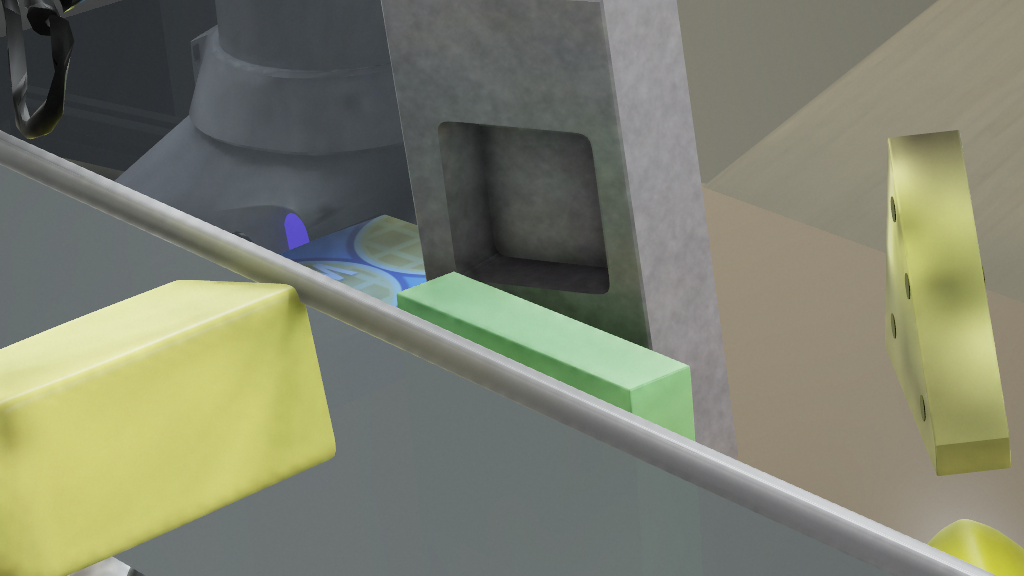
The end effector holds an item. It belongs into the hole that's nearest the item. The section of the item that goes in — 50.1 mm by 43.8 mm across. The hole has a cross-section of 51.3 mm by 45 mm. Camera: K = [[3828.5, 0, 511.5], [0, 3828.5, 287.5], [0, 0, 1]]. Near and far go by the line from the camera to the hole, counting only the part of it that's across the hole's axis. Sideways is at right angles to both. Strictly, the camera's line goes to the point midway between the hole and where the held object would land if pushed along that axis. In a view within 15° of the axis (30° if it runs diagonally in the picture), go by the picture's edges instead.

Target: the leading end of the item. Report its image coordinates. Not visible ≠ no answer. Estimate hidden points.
(258, 366)
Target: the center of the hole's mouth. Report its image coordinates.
(522, 208)
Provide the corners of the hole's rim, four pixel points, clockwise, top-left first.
(432, 119), (589, 133), (613, 297), (457, 278)
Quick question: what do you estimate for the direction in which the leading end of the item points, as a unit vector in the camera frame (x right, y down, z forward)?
[0.72, -0.30, 0.62]
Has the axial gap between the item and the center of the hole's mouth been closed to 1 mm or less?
no
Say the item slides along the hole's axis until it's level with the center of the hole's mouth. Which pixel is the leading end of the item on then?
(542, 199)
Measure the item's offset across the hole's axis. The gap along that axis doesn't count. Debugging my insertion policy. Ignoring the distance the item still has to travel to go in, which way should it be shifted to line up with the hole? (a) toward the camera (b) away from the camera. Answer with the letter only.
b
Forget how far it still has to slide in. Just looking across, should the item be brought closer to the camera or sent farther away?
farther away
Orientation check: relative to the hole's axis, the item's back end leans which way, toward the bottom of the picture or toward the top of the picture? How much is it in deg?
up, 6°
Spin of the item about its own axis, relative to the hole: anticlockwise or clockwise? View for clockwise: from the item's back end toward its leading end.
anticlockwise
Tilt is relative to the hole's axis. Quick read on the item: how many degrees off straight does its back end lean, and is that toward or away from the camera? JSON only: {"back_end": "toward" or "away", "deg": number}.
{"back_end": "away", "deg": 8}
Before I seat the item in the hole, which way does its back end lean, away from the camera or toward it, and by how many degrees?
Away from the camera, by 8 degrees.
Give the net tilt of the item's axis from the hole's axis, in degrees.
10°
